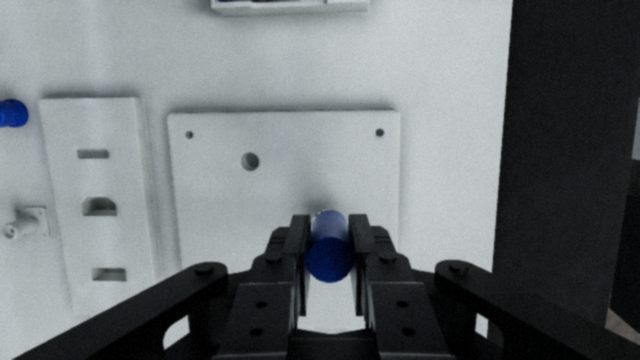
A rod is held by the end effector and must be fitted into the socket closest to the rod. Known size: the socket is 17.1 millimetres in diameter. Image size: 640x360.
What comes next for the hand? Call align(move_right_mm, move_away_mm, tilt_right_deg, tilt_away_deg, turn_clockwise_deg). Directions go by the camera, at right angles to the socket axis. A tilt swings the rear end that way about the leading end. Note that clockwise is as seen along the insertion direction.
align(-0.4, 3.6, -2, 6, 0)
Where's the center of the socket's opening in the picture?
[329, 226]
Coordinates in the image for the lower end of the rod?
[330, 226]
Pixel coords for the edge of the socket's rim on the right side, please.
[346, 230]
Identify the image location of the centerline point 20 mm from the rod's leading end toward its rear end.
[330, 237]
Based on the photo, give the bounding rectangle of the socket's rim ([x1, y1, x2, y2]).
[311, 209, 346, 243]
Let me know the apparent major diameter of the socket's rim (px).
35 px
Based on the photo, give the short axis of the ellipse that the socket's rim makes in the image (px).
33 px
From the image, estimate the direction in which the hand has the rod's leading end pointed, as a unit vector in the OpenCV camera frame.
[0.03, -0.12, 0.99]
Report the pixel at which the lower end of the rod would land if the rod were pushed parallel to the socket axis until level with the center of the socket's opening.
[331, 219]
